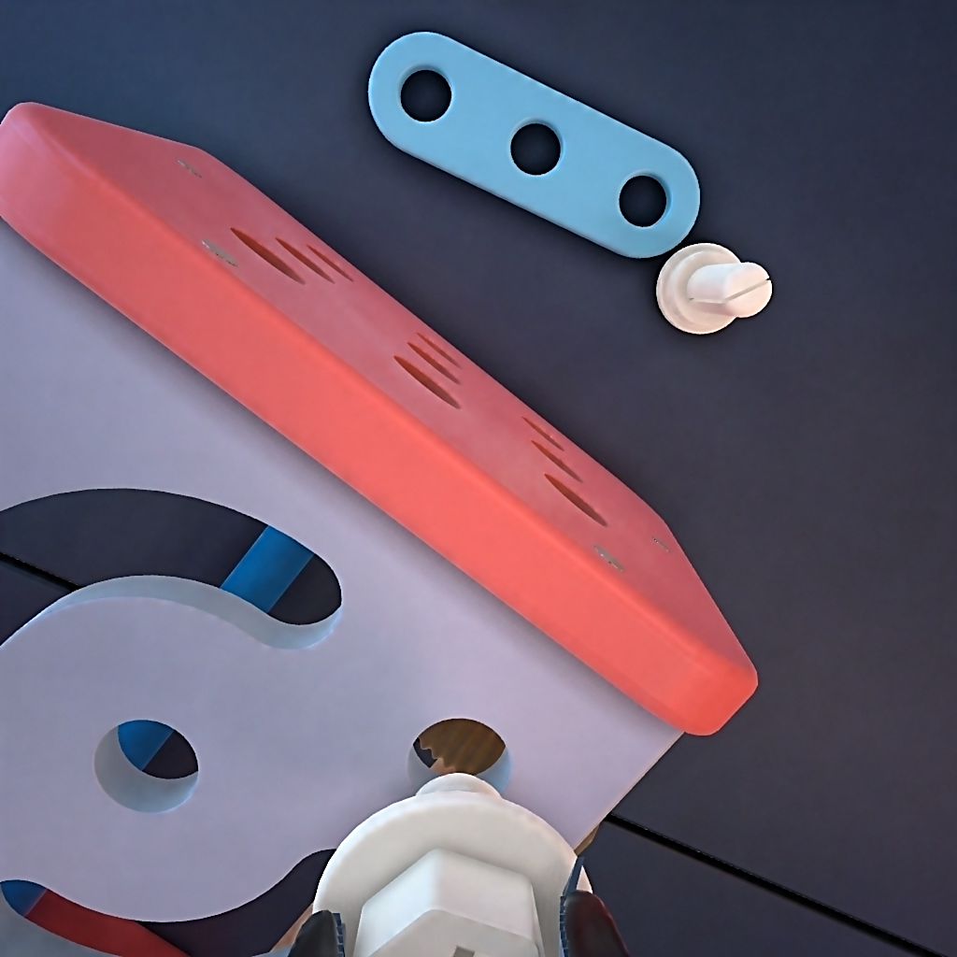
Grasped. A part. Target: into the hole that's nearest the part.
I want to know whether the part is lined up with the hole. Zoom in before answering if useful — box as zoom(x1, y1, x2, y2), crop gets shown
zoom(280, 527, 710, 957)
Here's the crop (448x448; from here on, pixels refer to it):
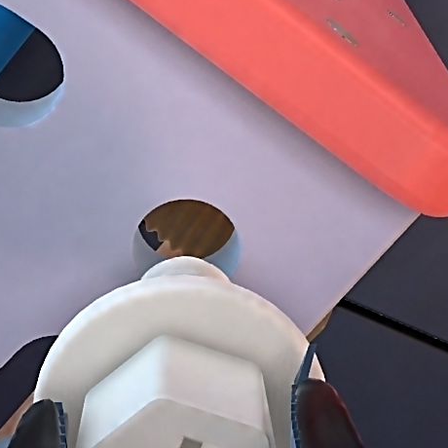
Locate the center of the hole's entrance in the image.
(186, 248)
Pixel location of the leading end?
(182, 295)
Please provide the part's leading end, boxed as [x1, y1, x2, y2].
[136, 252, 228, 338]
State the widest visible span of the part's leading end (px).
92 px
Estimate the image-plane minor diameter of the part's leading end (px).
86 px
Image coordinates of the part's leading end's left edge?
(136, 294)
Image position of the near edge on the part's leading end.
(183, 252)
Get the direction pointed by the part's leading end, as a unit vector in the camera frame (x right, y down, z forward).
[-0.01, -0.15, 0.99]
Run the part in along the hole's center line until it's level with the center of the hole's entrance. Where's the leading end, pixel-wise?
(183, 273)
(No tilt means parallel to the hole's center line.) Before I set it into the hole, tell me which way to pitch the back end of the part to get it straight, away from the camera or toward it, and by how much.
Away from the camera by 4°
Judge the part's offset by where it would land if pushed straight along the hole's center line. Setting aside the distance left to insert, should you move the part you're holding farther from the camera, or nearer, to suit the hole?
Nearer
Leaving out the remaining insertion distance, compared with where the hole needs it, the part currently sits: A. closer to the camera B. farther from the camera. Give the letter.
B
